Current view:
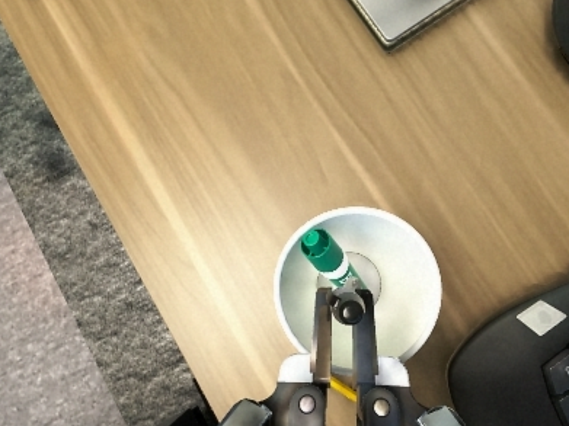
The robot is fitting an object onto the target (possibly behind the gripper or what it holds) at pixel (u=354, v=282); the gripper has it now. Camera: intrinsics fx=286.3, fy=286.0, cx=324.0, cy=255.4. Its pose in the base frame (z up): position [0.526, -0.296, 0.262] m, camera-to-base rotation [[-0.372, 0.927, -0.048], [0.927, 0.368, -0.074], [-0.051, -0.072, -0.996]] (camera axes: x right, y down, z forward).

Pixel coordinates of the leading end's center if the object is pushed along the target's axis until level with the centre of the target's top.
(342, 296)
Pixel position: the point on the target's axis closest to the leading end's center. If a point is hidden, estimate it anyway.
(357, 283)
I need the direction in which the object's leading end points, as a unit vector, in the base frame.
[0.02, -0.03, -1.00]
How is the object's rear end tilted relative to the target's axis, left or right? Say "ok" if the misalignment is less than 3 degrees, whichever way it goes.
ok
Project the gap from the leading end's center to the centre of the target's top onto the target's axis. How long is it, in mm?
Can't tell exactly when looking along the axis: roughly 21 to 37 mm. A side view would settle it.
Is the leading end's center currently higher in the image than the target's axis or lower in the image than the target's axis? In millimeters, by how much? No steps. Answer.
7.7 mm lower
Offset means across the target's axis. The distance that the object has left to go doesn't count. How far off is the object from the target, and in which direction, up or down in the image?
7.7 mm down
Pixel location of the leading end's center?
(342, 300)
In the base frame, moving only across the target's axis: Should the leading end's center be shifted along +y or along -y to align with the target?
+y
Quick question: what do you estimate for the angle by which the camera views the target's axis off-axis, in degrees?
3
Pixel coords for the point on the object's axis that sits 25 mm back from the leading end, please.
(345, 304)
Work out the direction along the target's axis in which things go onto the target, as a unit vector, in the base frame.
[0.00, 0.00, -1.00]
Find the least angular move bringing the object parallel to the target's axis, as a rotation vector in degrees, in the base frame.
[2, 1, 0]
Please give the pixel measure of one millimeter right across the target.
1.9
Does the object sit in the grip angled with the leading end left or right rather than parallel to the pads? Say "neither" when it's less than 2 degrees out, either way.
neither
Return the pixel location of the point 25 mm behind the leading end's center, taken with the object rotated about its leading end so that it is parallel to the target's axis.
(343, 305)
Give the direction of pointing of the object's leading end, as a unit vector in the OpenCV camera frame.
[0.02, 0.08, 1.00]
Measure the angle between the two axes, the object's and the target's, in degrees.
2
